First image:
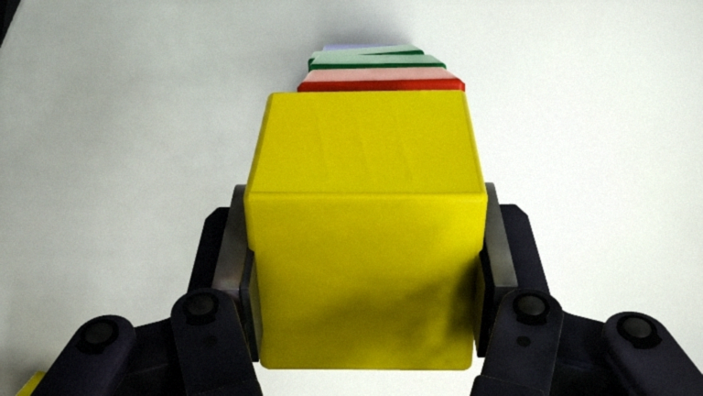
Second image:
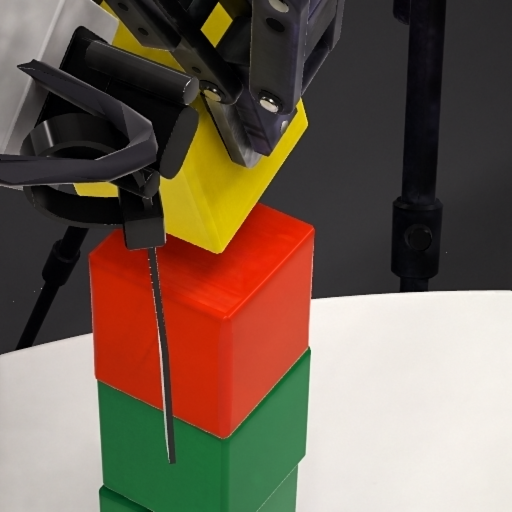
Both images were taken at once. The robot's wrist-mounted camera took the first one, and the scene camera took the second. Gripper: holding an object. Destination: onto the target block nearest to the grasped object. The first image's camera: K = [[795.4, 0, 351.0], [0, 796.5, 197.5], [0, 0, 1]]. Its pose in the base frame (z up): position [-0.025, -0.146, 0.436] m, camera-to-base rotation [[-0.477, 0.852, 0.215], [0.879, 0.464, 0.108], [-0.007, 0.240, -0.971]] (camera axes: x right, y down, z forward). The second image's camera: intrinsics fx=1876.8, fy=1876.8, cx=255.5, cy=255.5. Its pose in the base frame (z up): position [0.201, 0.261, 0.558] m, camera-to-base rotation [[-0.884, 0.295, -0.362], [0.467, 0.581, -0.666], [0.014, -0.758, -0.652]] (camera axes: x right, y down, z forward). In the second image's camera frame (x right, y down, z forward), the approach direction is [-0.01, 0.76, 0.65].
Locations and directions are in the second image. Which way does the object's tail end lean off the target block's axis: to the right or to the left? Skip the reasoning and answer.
left

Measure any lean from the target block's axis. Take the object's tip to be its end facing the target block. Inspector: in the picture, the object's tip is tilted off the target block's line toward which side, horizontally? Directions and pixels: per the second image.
Right

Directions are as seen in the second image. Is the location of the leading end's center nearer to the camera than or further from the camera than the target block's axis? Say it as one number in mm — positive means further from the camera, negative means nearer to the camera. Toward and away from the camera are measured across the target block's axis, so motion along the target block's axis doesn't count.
4.6

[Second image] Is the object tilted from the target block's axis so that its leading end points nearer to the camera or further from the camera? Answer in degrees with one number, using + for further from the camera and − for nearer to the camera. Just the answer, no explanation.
16.1

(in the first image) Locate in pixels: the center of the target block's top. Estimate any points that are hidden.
(381, 162)

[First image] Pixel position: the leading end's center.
(367, 173)

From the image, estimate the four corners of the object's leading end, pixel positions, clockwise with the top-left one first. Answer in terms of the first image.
(266, 90), (466, 87), (456, 246), (280, 248)

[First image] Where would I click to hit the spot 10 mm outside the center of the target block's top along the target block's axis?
(382, 169)

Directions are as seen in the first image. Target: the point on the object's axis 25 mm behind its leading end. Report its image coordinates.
(367, 227)

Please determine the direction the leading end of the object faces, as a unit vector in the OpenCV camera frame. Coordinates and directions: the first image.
[0.01, -0.55, 0.83]

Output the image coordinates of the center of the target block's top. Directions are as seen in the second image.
(202, 238)

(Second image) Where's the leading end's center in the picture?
(192, 160)

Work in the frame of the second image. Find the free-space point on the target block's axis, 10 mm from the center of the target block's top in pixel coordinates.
(202, 212)

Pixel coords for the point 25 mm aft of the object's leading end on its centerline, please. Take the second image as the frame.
(174, 107)

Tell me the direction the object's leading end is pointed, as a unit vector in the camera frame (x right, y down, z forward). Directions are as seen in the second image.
[0.17, 0.54, 0.83]

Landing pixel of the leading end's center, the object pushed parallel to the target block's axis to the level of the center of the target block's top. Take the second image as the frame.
(193, 228)

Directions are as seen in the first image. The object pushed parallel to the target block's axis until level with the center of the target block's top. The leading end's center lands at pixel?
(366, 155)

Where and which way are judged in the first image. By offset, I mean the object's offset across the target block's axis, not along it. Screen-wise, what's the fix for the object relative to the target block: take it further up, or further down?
Take it further down on the screen.

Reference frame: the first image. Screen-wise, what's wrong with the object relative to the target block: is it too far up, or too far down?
It's too far up on the screen.
